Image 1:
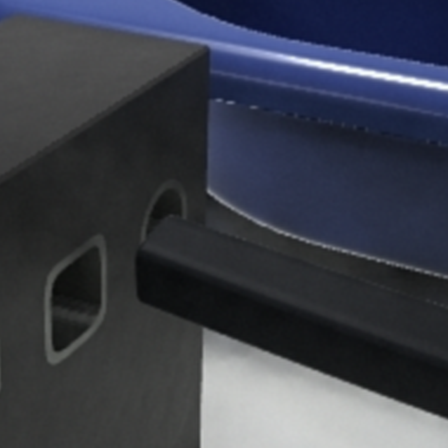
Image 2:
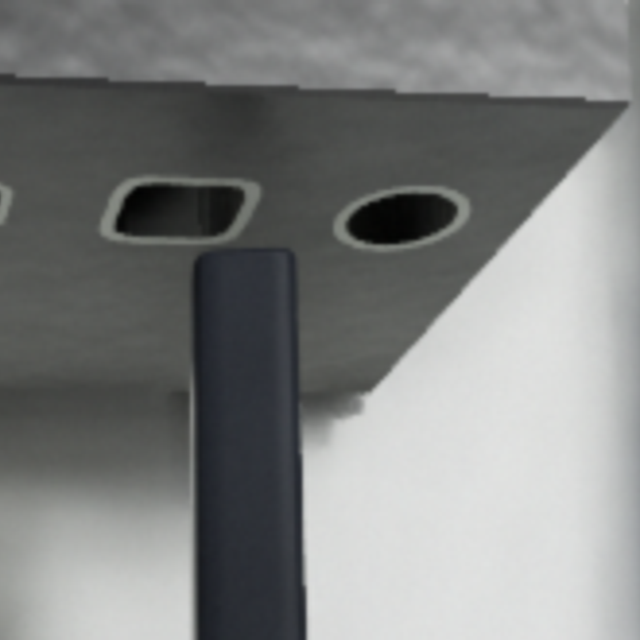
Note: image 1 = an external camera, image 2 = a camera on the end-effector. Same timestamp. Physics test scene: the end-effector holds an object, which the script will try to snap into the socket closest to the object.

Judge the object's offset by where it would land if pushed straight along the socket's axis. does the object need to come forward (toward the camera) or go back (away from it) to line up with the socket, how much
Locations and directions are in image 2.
back, 4.1 mm

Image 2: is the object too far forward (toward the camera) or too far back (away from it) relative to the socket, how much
too far forward, 4.1 mm

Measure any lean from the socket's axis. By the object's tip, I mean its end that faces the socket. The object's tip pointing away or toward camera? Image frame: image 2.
toward

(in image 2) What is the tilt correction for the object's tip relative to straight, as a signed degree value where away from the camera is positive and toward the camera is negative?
+4.8°

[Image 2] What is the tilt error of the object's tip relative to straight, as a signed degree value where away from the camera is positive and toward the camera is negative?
-4.8°

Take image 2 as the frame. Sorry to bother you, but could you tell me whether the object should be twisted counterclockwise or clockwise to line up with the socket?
Clockwise

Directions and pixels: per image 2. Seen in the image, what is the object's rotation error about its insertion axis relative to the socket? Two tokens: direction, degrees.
anticlockwise 9.3

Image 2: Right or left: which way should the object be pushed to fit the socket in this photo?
It should be pushed to the left.

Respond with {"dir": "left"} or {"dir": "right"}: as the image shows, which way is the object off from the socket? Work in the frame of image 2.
{"dir": "right"}

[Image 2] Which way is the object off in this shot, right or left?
It's off to the right.
